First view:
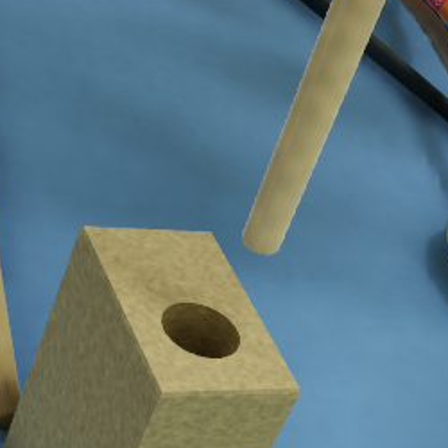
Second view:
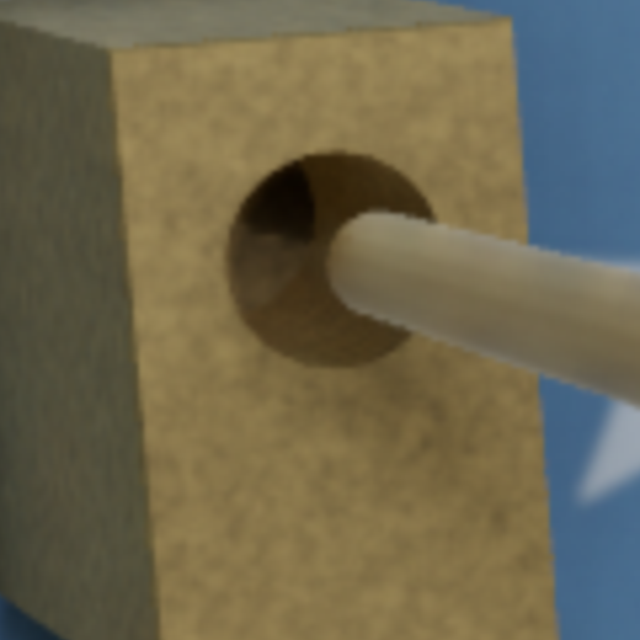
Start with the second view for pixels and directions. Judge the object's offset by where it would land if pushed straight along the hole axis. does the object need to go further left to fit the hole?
no
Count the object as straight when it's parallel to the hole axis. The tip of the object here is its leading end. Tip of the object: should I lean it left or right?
Right.
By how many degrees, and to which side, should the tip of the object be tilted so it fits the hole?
2° to the right
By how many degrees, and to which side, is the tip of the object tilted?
2° to the left
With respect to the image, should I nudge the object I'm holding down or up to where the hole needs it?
down
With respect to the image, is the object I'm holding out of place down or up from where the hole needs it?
up
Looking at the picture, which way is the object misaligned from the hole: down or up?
Up
